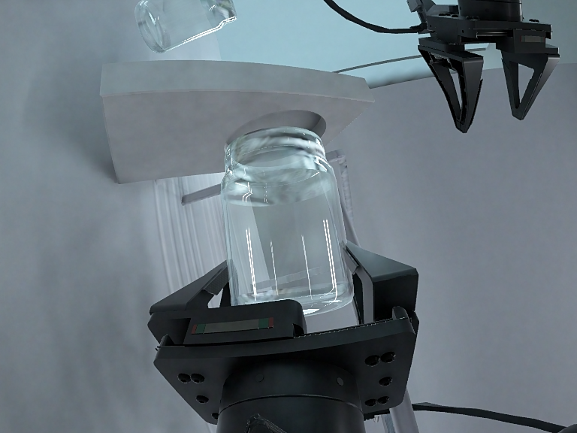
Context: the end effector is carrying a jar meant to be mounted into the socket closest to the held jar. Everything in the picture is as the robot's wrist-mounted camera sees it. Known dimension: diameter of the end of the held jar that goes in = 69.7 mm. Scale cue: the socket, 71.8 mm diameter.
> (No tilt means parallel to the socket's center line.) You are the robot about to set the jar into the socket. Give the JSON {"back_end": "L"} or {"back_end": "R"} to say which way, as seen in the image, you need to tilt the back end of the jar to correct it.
{"back_end": "R"}
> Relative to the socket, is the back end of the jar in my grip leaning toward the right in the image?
No
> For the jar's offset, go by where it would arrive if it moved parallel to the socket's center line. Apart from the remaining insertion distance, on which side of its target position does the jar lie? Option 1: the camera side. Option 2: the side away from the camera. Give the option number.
2
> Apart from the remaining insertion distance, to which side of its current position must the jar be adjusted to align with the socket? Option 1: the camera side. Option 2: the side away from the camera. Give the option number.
1
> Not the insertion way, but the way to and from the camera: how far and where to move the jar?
7.4 mm closer to the camera
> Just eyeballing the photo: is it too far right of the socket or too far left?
It's too far left.
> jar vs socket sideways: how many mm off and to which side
3.6 mm, left
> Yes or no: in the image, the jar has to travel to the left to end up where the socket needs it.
No
